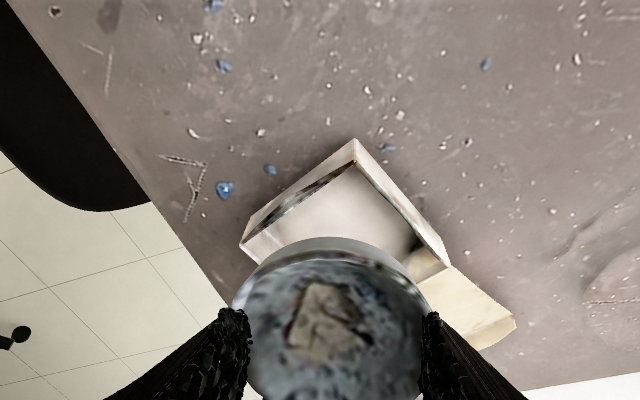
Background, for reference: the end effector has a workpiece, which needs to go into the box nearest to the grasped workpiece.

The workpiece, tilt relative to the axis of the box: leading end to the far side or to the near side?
Far side
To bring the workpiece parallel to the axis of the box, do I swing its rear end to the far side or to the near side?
Far side
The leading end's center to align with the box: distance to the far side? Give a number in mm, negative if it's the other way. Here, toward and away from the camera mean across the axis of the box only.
4
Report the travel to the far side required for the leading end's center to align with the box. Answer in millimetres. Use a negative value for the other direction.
4
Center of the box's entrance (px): (344, 257)
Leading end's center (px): (332, 315)
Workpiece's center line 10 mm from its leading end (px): (330, 338)
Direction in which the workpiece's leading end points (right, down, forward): [0.07, -0.31, 0.95]
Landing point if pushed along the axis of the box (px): (335, 248)
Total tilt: 13.9 degrees
